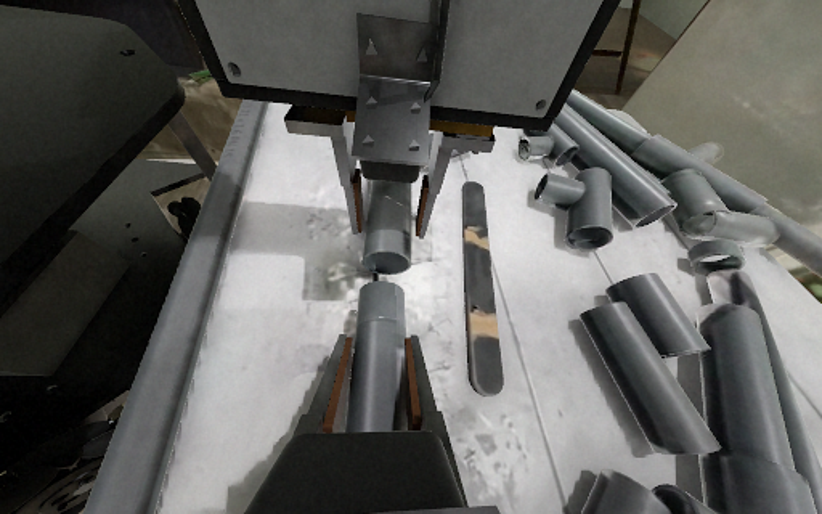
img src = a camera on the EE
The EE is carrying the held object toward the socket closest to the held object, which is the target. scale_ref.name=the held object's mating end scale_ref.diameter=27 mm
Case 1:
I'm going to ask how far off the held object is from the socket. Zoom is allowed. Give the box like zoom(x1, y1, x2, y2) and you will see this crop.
zoom(220, 140, 530, 450)
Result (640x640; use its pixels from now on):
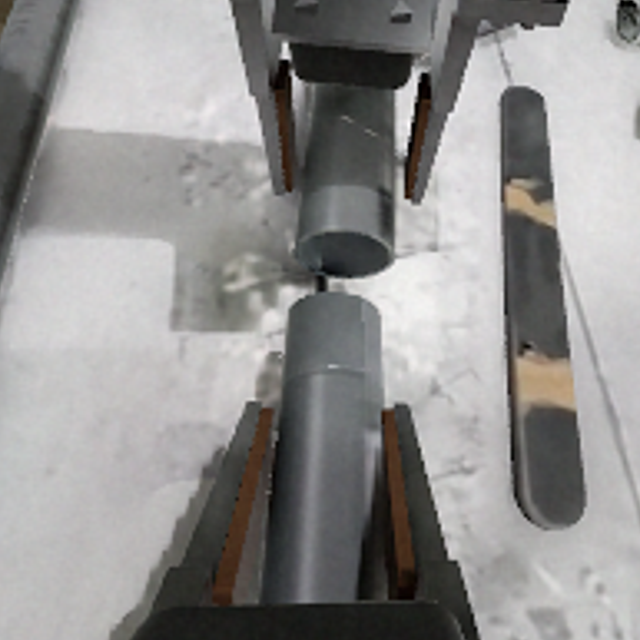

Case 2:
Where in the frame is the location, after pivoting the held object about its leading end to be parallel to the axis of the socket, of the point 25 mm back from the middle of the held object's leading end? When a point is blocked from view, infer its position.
(328, 406)

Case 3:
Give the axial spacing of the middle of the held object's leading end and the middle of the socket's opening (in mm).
23.8 mm

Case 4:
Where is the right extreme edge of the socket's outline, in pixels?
(390, 257)

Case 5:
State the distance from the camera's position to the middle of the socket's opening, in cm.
16.4 cm

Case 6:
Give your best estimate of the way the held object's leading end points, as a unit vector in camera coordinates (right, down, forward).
[-0.03, -0.77, 0.64]

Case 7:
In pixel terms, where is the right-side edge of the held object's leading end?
(381, 319)

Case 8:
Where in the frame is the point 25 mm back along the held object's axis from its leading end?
(329, 401)

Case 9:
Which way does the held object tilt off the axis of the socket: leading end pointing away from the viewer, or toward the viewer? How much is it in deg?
Away, 9°

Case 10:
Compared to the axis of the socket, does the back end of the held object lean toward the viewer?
Yes

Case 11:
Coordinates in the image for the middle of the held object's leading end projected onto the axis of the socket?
(340, 324)

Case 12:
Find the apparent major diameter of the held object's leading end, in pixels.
94 px

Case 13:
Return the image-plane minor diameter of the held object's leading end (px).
50 px

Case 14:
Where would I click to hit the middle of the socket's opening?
(344, 254)

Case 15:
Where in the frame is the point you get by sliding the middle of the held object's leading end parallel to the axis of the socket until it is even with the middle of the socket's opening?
(339, 246)

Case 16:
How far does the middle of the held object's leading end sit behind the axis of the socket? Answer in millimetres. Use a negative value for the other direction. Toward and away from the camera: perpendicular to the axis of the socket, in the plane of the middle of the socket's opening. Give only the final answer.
-5.1

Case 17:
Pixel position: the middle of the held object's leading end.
(334, 317)

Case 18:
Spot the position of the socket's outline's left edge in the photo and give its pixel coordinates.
(298, 251)
